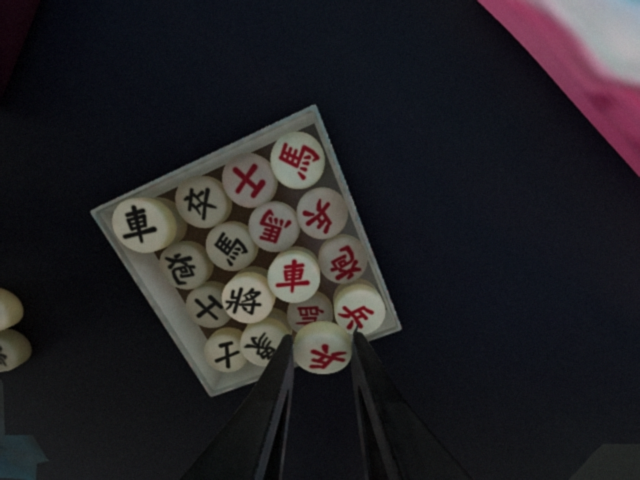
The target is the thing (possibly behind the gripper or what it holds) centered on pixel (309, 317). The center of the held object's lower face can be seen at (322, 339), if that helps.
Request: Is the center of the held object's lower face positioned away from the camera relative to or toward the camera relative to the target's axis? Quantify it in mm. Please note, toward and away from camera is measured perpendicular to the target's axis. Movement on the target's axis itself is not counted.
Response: 0.0 mm

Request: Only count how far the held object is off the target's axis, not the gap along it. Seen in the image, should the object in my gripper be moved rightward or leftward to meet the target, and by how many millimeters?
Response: Leftward, 7.1 mm

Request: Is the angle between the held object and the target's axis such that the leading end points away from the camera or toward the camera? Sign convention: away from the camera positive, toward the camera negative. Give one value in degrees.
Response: -12

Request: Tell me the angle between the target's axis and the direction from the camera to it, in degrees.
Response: 32 degrees

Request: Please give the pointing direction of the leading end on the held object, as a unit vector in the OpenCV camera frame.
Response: [0.02, -0.42, 0.91]

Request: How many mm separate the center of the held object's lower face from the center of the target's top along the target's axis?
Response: 18.4 mm

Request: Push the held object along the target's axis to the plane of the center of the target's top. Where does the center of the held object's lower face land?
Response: (322, 318)

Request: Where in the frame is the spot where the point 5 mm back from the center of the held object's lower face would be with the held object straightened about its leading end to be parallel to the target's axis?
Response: (322, 346)
